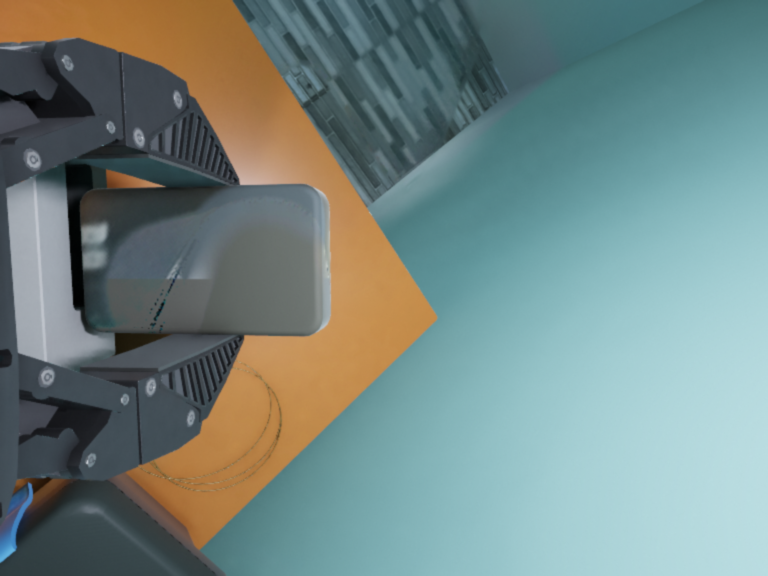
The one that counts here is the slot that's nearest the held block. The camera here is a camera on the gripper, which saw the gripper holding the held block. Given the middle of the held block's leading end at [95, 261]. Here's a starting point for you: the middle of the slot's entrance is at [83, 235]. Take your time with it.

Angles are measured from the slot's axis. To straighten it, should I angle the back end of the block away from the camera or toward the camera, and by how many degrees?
Away from the camera, 16 degrees

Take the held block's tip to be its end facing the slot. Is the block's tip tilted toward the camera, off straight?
No.

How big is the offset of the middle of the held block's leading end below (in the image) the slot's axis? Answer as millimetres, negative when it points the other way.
11

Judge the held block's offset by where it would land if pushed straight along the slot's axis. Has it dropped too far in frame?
Yes

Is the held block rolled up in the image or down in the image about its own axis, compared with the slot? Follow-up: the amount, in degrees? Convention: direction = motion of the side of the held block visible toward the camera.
0 deg

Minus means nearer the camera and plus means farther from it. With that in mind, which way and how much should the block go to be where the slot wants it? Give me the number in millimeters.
+2 mm
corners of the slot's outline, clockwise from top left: [64, 154], [91, 165], [99, 306], [73, 311]
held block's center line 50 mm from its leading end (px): [201, 261]
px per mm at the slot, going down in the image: 2.3
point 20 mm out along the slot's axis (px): [131, 235]
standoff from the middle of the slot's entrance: 5 mm
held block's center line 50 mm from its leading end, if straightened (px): [213, 260]
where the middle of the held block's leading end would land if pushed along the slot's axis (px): [82, 261]
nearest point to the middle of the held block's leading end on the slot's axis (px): [96, 235]
